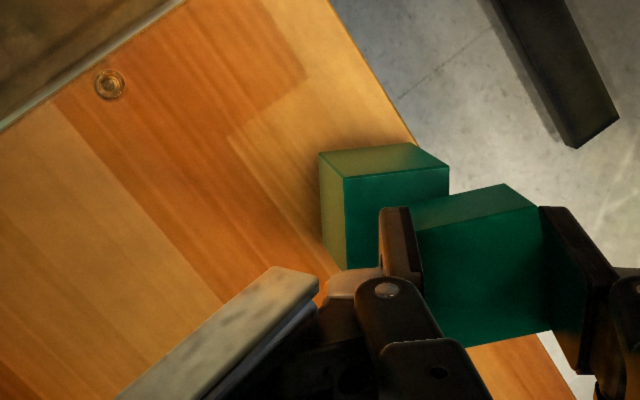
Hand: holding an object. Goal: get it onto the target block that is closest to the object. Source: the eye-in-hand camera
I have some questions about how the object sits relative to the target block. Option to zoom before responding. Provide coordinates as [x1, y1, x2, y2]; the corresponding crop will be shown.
[300, 100, 600, 400]
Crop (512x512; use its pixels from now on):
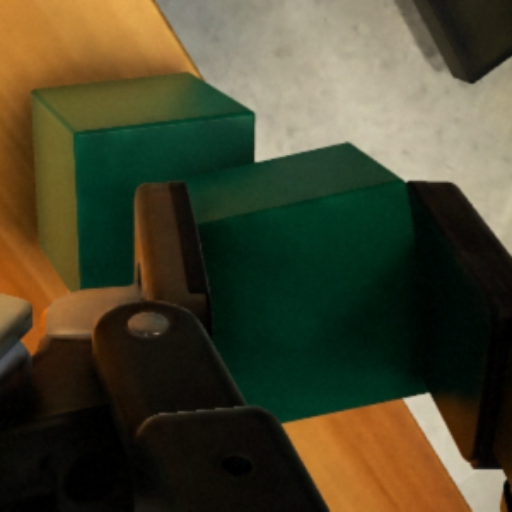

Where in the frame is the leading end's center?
[273, 252]

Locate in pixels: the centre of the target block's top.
[168, 213]

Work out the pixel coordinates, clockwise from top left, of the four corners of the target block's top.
[73, 132], [257, 110], [256, 288], [81, 314]

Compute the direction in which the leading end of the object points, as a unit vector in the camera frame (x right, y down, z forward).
[0.02, -0.19, 0.98]

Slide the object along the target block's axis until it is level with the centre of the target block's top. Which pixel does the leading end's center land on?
[253, 235]

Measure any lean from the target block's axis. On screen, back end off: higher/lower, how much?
Higher, 7°

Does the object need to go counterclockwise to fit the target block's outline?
No

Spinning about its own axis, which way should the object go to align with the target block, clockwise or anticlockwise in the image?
It should go clockwise.

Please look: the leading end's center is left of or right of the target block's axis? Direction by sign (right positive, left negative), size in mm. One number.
14.4

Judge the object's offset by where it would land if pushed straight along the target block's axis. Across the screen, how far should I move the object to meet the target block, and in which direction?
14.4 mm to the left

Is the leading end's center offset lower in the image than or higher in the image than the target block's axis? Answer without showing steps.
lower

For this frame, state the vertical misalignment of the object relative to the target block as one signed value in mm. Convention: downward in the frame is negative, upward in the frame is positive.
-4.9 mm

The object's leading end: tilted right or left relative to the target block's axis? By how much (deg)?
right, 14°

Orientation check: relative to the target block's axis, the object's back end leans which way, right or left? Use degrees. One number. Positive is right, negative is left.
-14
